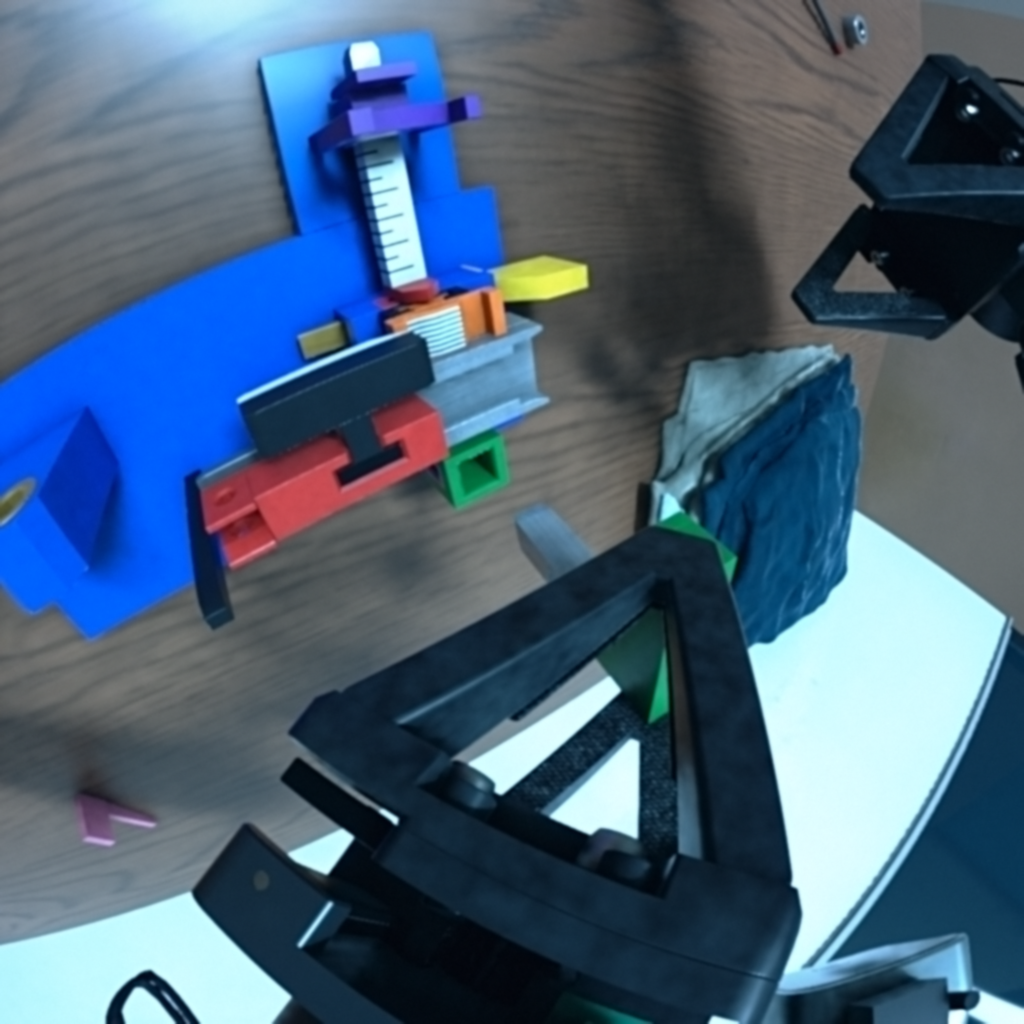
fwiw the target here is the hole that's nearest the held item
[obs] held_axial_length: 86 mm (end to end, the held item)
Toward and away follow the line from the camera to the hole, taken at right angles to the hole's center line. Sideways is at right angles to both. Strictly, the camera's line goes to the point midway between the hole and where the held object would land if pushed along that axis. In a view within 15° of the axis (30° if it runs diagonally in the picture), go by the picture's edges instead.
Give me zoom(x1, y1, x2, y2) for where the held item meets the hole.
zoom(440, 380, 640, 580)
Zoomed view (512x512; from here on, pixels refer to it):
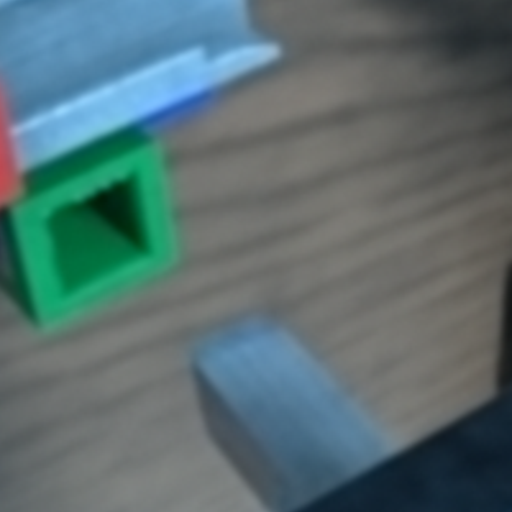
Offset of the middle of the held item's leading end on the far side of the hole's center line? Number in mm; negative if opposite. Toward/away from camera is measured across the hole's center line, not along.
9.2
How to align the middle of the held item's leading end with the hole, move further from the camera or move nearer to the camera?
Nearer
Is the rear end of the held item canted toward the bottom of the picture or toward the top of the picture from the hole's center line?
Down
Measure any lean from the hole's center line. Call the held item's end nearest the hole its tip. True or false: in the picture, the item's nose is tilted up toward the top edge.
True
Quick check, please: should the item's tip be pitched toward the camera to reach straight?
Yes
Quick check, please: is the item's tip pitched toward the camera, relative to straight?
No
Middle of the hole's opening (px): (98, 238)
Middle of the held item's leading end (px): (224, 359)
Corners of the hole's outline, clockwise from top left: (43, 217), (135, 173), (150, 257), (62, 301)
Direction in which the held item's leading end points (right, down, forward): [-0.46, -0.55, 0.70]
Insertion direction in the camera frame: [-0.55, -0.50, 0.67]
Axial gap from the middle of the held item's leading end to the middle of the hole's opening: 27.4 mm
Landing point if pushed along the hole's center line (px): (126, 271)
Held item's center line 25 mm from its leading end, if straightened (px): (331, 455)
